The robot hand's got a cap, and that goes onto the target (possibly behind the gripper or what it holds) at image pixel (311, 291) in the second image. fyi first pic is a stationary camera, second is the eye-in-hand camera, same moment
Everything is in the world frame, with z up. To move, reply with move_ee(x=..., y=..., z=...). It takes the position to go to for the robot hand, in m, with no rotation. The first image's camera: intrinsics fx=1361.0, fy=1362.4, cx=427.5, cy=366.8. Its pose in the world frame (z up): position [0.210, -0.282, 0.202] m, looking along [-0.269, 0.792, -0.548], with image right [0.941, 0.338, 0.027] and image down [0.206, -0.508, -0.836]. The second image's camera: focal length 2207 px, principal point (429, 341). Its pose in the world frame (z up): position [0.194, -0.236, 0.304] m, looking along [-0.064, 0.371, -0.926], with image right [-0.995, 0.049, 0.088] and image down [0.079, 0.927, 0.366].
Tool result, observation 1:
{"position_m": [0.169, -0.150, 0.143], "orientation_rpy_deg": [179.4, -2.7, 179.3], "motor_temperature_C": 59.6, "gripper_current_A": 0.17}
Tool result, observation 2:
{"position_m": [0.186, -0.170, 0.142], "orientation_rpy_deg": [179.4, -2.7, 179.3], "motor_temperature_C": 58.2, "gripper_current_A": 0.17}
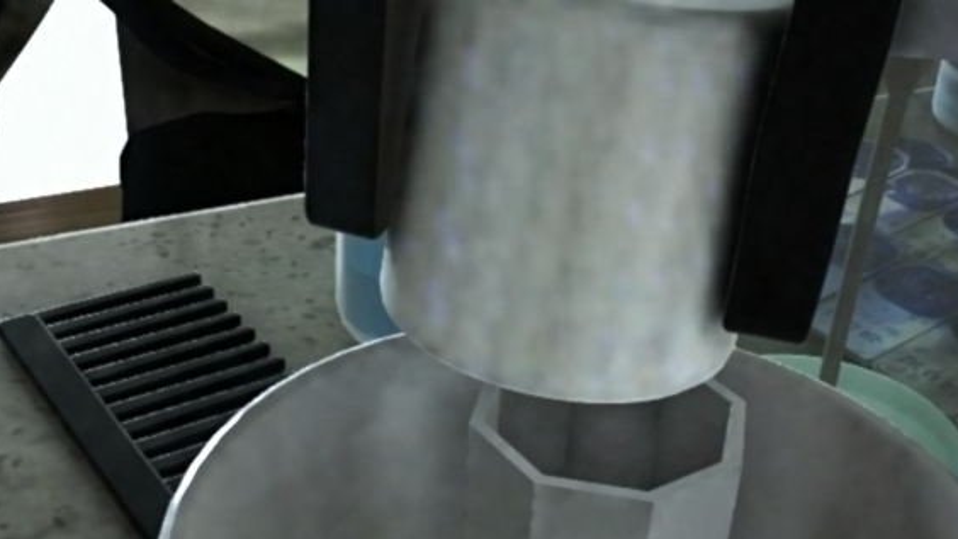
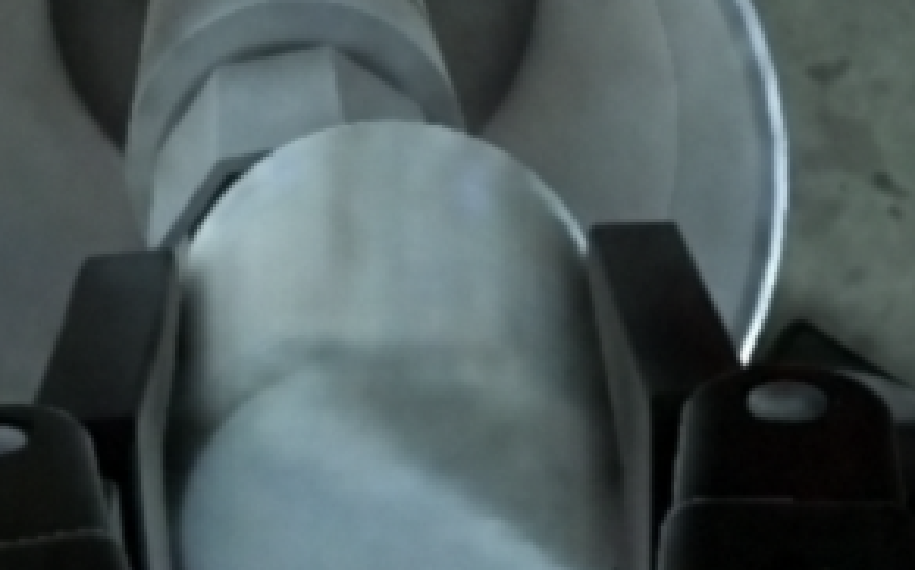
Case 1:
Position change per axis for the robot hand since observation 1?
[0.017, -0.020, -0.001]
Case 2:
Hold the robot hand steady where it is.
move_ee(x=0.186, y=-0.170, z=0.142)
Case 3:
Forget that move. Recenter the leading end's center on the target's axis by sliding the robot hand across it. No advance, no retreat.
move_ee(x=0.192, y=-0.168, z=0.142)
